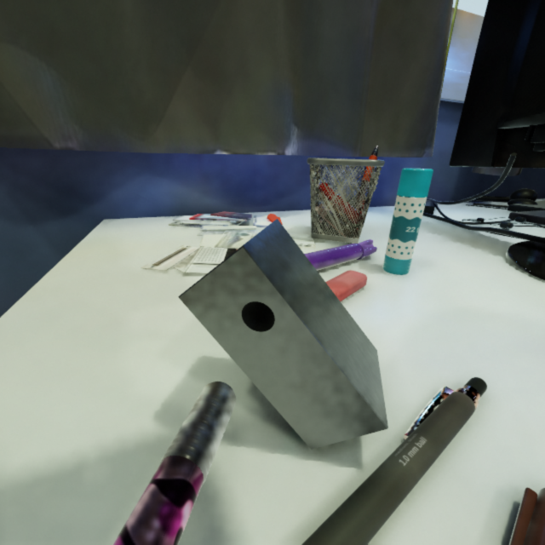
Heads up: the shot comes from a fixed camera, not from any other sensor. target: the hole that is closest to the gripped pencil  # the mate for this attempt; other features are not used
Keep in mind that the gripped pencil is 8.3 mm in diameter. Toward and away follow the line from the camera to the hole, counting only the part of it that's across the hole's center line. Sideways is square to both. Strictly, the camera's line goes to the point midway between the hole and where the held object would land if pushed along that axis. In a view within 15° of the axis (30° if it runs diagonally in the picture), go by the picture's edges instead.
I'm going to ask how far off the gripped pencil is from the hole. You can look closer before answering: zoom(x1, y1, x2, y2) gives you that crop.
zoom(10, 180, 350, 520)
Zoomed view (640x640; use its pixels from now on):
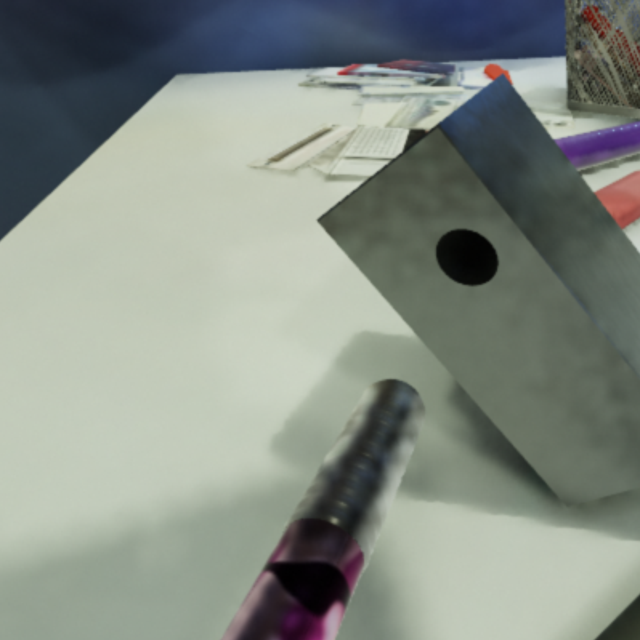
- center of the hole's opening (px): (466, 258)
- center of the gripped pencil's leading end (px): (396, 402)
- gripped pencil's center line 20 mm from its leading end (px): (314, 568)
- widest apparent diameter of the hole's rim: 66 px
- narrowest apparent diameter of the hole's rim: 53 px
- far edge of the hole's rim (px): (453, 280)
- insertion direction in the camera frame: [0.26, -0.37, 0.89]
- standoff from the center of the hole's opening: 31.6 mm
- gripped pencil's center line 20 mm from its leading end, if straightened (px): (297, 579)
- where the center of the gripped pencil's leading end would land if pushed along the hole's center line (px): (472, 266)

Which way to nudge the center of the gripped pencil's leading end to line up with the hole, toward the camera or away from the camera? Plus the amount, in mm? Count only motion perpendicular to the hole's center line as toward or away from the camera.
toward, 1.0 mm

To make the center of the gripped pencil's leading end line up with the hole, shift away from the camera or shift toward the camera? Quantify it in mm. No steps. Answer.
toward, 1.0 mm

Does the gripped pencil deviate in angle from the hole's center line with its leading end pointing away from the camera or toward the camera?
away

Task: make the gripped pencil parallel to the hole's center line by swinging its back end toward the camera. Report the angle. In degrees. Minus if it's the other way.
-7.8
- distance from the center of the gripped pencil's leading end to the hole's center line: 1.9 mm
